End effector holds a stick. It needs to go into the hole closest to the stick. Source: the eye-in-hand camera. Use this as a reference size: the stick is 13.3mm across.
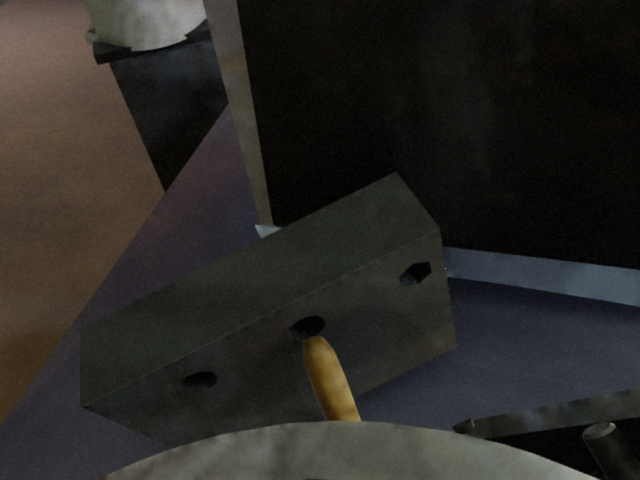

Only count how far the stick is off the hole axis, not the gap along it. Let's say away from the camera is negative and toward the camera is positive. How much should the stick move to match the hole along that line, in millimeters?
+2.7 mm
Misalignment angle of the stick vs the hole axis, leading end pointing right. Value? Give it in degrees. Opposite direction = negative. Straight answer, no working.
1
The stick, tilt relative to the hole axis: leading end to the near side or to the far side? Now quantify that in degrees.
Far side, 1 degree
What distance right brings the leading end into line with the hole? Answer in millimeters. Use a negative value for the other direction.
-0.5
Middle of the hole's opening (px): (306, 328)
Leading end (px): (311, 338)
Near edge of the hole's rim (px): (302, 318)
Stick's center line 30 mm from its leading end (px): (337, 405)
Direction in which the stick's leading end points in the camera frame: [-0.33, -0.68, 0.66]
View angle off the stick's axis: 60 degrees
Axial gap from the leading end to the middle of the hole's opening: 3.7 mm
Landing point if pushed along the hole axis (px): (309, 331)
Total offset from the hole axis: 2.7 mm
